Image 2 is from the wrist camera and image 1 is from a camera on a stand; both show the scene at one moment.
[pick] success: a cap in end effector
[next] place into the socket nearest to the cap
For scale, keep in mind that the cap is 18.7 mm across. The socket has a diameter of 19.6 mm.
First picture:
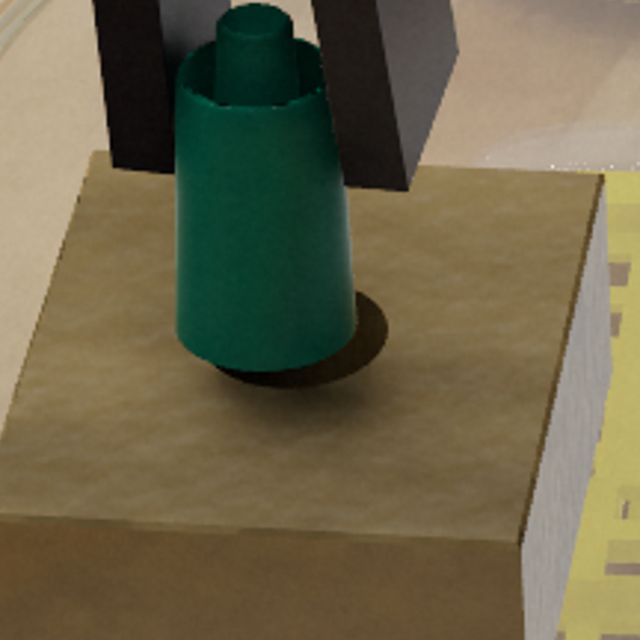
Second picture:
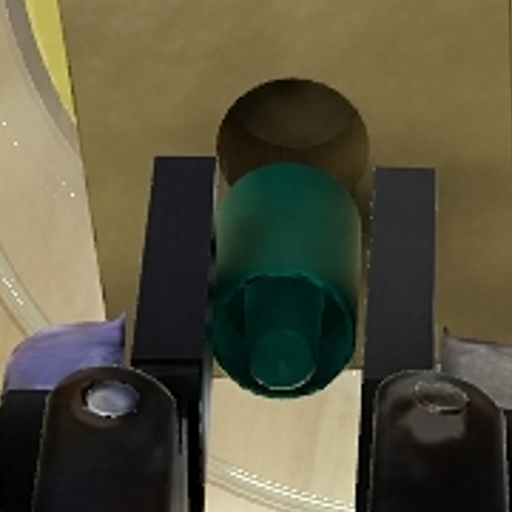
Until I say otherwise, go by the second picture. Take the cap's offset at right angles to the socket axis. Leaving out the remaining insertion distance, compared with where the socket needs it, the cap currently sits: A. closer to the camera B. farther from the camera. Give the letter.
B
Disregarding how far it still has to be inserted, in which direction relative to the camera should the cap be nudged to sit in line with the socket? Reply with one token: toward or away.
toward
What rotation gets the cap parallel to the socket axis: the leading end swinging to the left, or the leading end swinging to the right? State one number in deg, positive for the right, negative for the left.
0.0
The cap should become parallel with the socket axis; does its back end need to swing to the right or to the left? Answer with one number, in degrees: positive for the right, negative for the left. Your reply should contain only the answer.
0.0
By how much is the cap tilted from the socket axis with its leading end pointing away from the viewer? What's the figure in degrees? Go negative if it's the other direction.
4.6
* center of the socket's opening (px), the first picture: (294, 333)
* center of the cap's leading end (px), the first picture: (266, 324)
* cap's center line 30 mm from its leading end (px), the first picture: (256, 71)
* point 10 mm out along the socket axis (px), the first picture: (288, 255)
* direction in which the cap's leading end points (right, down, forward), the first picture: [0.03, 0.85, 0.52]
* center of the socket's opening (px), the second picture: (292, 149)
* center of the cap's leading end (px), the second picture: (287, 231)
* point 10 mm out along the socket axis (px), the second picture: (291, 183)
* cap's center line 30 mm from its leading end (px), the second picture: (282, 335)
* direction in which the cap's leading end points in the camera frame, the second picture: [0.04, -0.39, 0.92]
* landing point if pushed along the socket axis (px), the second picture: (288, 207)
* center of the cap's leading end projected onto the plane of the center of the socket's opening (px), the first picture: (270, 378)
